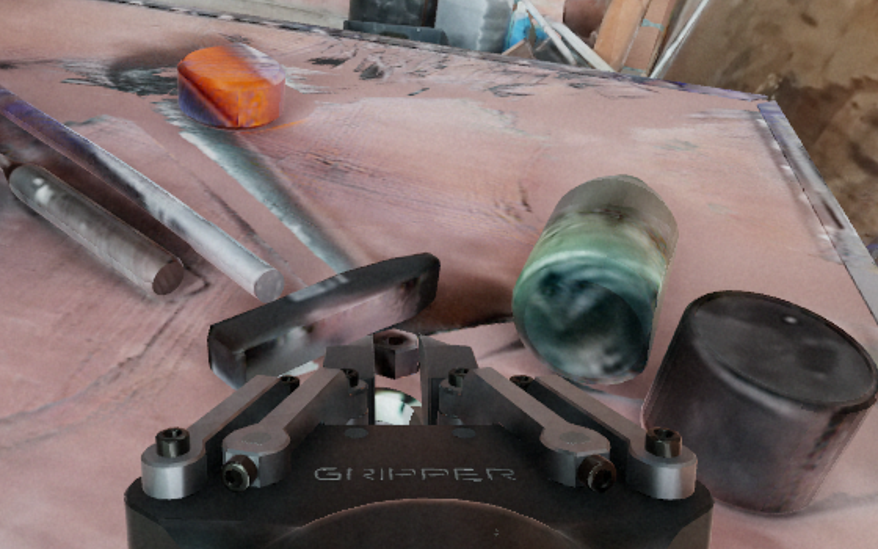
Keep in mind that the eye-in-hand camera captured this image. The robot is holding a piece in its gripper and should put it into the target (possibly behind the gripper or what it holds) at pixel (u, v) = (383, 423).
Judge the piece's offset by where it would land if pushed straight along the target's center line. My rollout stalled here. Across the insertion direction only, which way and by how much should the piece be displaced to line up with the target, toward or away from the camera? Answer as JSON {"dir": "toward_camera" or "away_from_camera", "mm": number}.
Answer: {"dir": "away_from_camera", "mm": 4.6}
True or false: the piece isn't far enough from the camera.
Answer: True
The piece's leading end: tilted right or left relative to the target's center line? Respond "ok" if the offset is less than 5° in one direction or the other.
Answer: right
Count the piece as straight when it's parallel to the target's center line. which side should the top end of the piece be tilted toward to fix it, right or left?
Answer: right
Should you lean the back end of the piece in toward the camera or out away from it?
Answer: toward
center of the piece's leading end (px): (394, 368)
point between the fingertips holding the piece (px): (393, 339)
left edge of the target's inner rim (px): (345, 416)
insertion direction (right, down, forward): [-0.11, 0.83, 0.55]
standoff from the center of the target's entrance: 0.0289 m
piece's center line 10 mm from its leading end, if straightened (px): (398, 343)
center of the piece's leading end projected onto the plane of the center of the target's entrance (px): (382, 433)
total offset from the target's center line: 0.0046 m
